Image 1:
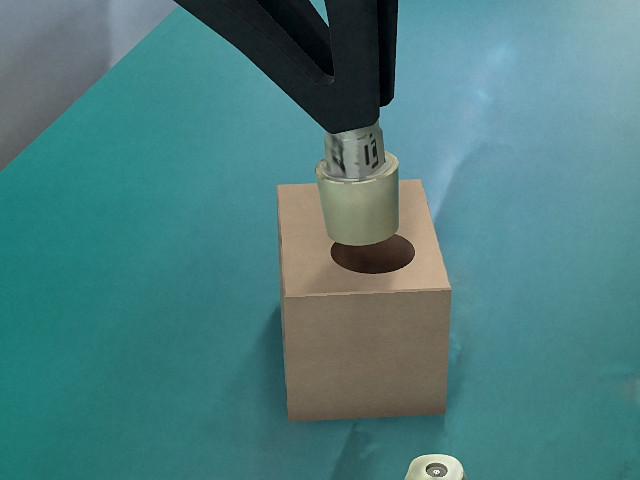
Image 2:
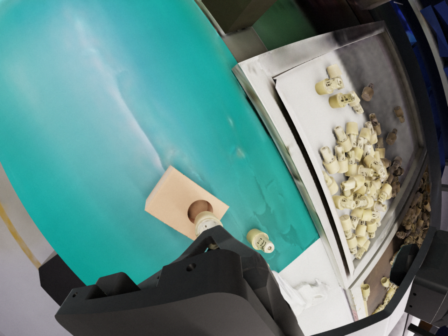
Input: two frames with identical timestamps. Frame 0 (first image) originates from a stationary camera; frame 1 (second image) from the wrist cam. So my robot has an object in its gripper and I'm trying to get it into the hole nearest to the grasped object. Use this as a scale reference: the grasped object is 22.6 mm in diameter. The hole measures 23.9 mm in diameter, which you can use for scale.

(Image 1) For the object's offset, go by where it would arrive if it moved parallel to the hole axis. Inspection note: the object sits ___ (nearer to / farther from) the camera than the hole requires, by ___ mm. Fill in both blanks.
Nearer to, 5.3 mm
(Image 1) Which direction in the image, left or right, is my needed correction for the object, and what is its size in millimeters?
Right, 2.8 mm
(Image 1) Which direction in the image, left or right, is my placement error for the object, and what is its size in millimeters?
Left, 2.8 mm
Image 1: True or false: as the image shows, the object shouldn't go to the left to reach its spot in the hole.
True
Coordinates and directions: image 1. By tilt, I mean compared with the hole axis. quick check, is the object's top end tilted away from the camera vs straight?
yes
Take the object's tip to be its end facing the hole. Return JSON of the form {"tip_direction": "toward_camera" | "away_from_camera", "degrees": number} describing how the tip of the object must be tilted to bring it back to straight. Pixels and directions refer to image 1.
{"tip_direction": "away_from_camera", "degrees": 3}
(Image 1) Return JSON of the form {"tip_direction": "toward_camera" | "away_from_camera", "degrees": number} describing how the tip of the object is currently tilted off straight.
{"tip_direction": "toward_camera", "degrees": 3}
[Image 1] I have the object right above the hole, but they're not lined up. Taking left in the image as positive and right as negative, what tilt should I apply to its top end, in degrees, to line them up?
-5°
